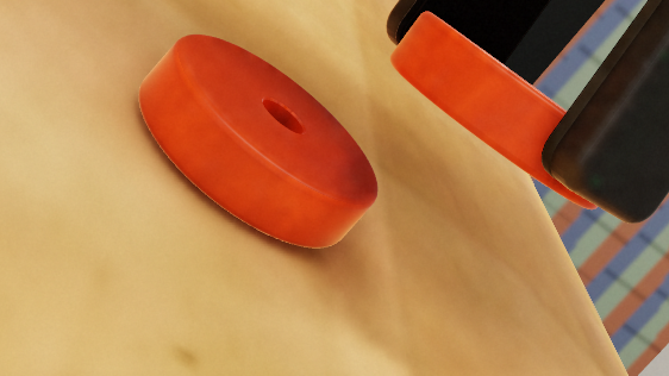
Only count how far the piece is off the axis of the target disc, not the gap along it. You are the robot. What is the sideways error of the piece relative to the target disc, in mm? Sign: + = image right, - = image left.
+24.4 mm
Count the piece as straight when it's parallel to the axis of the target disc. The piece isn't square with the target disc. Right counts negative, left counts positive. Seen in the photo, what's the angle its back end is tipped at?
5°
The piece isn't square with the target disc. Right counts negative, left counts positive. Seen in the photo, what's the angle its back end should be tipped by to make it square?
-5°
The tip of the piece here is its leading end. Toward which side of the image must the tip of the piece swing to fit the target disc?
Left
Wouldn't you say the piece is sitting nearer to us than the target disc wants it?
Yes
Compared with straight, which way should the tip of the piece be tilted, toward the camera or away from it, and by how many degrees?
Away from the camera, 7°
